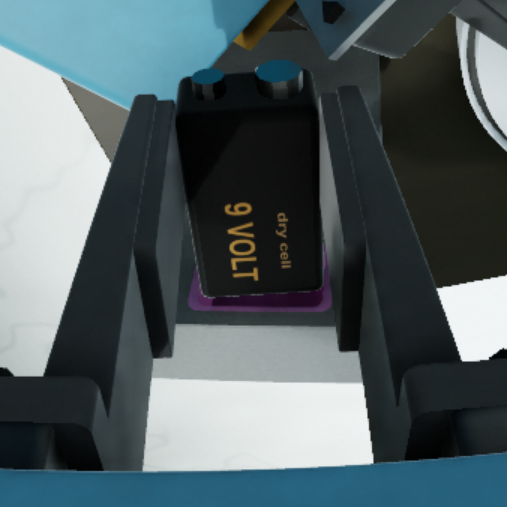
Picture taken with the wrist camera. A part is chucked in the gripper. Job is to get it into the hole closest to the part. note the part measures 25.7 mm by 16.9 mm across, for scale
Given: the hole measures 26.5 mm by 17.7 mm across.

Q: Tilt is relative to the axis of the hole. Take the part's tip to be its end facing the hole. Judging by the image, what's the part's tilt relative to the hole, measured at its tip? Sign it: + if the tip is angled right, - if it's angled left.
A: -2°
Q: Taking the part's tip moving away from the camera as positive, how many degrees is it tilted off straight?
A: -3°
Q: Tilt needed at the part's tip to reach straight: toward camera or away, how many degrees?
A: Away, 3°
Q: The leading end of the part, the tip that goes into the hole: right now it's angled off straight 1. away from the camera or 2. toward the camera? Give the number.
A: 2
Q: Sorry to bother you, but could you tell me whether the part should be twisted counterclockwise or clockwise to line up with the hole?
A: Clockwise
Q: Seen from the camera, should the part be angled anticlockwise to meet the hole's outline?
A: No
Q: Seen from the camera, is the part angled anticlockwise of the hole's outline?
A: Yes
